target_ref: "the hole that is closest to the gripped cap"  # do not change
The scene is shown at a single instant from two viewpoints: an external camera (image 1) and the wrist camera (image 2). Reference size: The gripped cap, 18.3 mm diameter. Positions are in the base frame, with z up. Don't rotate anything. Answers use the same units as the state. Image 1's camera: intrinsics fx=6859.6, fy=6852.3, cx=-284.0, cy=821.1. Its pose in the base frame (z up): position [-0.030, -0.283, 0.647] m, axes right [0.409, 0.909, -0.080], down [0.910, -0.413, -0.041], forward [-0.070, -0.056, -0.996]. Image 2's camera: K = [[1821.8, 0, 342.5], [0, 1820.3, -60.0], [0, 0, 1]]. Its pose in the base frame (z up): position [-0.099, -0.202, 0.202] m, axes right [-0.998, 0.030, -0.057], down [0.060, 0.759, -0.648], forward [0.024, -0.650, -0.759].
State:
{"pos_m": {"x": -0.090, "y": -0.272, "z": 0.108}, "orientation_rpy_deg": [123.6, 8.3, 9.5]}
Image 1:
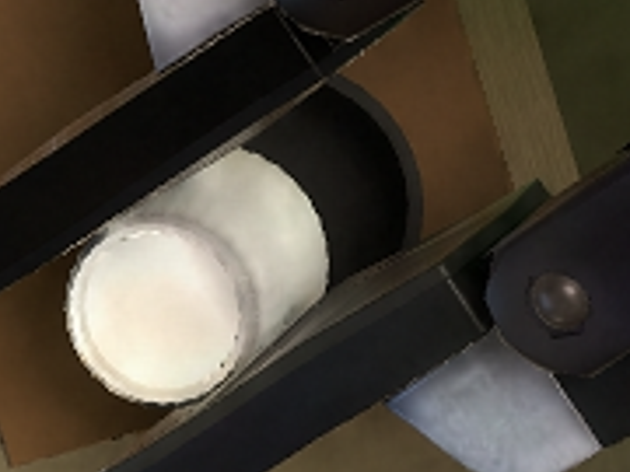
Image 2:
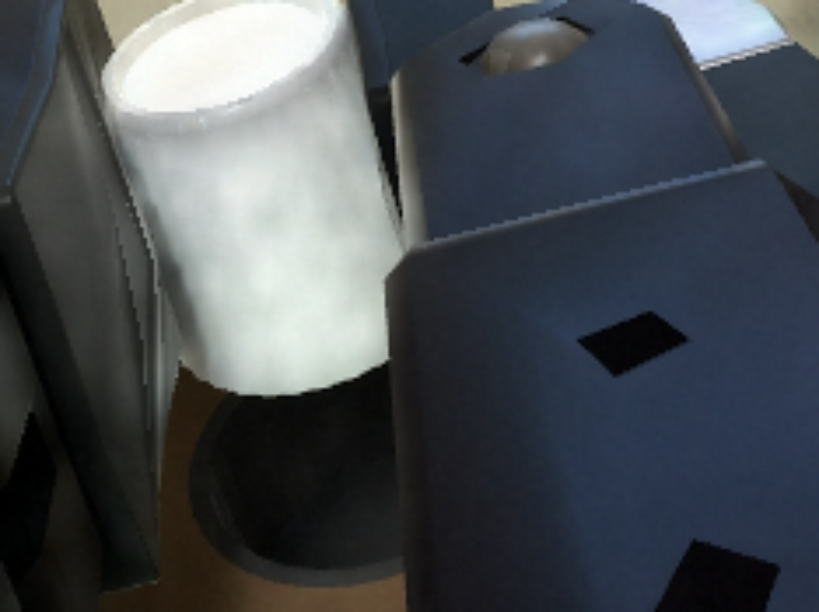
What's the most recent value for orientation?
[123.6, 8.3, 9.5]
